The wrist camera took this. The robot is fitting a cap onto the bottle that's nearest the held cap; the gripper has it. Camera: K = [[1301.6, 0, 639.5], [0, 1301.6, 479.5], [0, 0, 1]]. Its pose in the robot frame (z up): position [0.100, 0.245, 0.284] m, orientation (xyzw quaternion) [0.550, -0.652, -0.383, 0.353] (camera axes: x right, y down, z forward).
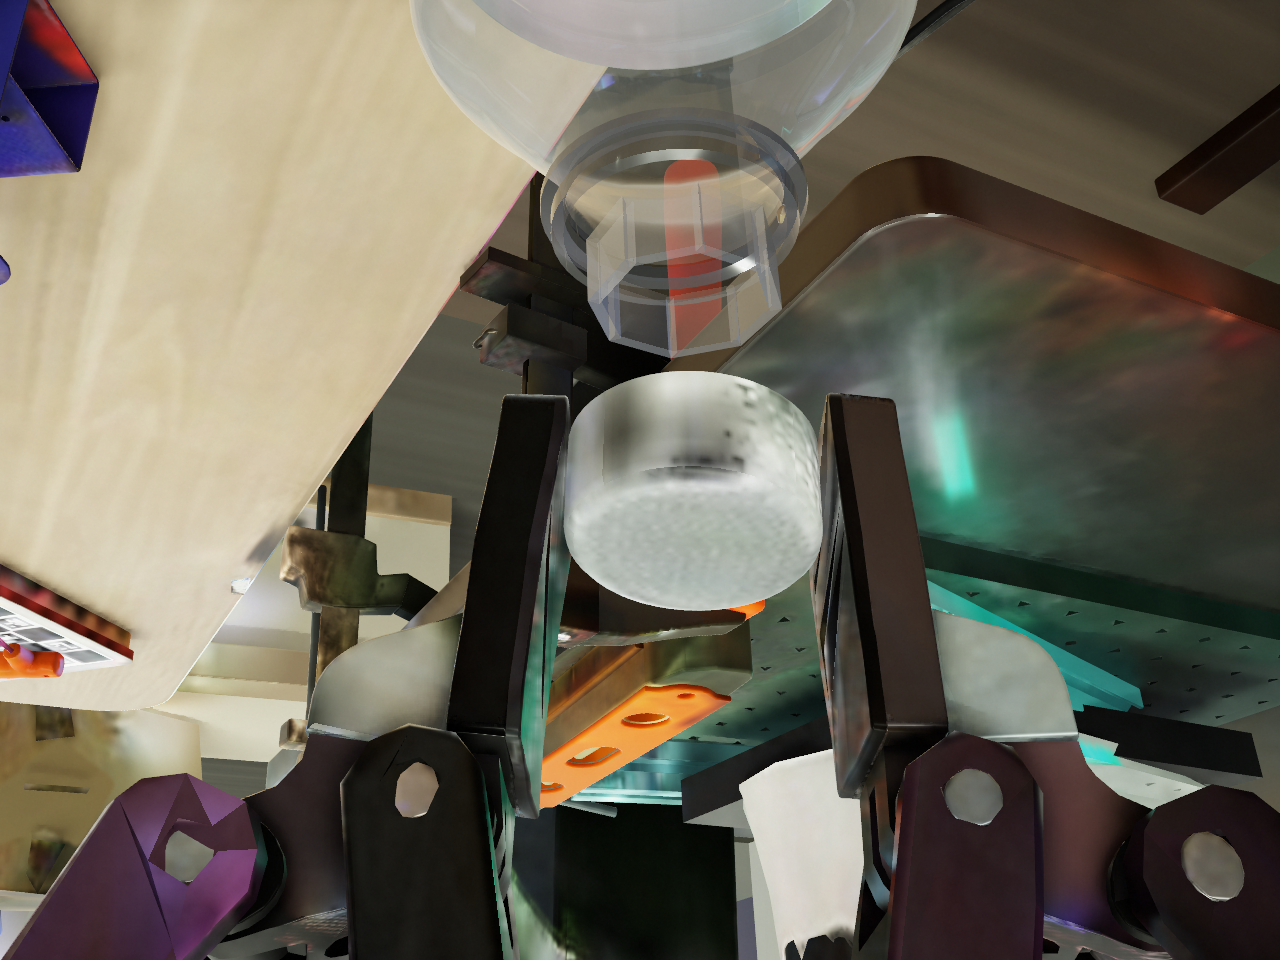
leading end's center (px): (692, 453)
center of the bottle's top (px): (685, 304)
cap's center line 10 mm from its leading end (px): (691, 535)
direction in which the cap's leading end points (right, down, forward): [0.03, -0.82, 0.58]
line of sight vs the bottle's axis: 55°
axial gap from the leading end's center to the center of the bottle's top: 18.4 mm
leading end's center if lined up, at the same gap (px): (695, 453)
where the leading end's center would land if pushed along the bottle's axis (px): (683, 305)

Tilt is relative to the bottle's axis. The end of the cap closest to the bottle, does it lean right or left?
It leans right.

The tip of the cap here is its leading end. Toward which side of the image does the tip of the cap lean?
Right

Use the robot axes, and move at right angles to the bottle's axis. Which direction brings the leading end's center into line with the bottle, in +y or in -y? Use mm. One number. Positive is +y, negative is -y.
-0.3

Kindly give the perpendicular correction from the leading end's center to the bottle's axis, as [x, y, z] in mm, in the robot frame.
[0.1, -0.3, 0.0]

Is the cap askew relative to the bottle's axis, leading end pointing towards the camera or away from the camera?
away

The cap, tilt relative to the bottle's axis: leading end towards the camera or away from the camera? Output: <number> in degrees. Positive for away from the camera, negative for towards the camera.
+8

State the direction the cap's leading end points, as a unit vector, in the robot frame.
[-0.15, -0.05, -0.99]

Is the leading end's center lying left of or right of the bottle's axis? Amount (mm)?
left, 0.3 mm

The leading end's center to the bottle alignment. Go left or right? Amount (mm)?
right, 0.3 mm

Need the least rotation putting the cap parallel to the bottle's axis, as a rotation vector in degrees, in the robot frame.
[3, -9, 0]
